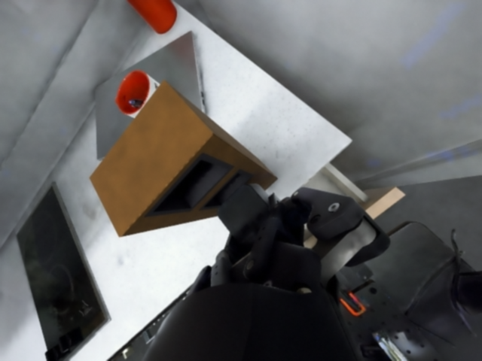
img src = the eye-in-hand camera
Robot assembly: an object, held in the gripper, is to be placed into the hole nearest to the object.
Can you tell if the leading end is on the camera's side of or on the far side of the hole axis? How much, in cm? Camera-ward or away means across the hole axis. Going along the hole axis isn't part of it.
Unclear from this view: somewhere between 0.40 cm to the far side and 1.90 cm to the far side. A closer look or another angle would help.

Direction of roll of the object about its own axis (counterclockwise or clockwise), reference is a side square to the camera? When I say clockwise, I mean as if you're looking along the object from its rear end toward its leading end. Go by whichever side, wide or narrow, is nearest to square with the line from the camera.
counterclockwise

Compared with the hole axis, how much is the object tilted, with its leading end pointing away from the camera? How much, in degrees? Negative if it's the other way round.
-4

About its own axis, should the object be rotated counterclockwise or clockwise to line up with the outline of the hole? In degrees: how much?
clockwise, 2°
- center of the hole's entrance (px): (228, 191)
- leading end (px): (236, 194)
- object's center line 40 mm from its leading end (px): (260, 223)
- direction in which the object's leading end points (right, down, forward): [-0.64, -0.74, 0.23]
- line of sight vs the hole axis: 72°
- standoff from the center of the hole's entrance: 0.65 cm
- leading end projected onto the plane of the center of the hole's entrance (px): (232, 190)
